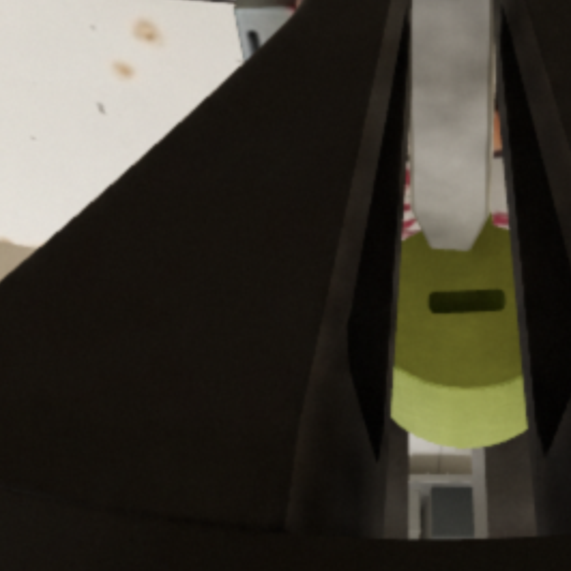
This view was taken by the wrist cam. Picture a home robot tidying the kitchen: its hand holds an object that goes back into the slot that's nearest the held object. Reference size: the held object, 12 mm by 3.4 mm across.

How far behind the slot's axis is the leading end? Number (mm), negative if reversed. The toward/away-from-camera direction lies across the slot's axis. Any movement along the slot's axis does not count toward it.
+0.1
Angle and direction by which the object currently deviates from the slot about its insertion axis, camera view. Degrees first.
7° clockwise
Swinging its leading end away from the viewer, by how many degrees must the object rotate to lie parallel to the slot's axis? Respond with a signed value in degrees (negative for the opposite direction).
+1
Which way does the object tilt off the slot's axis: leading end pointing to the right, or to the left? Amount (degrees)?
0°
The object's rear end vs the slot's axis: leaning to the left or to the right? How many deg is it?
0°
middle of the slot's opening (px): (467, 301)
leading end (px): (450, 243)
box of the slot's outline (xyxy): [428, 289, 505, 313]
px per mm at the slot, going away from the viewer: 4.7
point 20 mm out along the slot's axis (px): (467, 244)
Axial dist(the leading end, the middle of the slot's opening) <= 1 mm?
no
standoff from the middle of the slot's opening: 19.9 mm
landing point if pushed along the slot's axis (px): (451, 301)
